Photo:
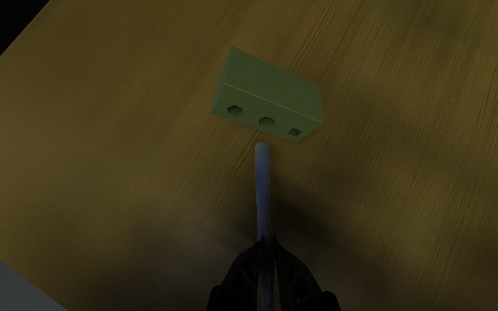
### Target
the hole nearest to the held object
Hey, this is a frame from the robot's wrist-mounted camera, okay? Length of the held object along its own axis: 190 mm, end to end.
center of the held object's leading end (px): [262, 143]
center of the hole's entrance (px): [266, 122]
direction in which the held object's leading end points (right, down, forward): [0.01, -0.89, 0.45]
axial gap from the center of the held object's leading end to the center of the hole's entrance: 19.5 mm
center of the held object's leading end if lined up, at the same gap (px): [265, 138]
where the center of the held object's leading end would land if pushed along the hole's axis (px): [263, 127]
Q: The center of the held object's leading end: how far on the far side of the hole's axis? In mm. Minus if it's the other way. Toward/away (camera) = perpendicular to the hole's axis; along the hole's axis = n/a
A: 10.1
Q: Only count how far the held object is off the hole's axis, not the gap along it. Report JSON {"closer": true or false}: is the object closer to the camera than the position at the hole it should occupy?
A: {"closer": false}
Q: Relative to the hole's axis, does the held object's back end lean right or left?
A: right
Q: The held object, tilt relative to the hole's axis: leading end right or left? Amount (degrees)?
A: left, 5 degrees
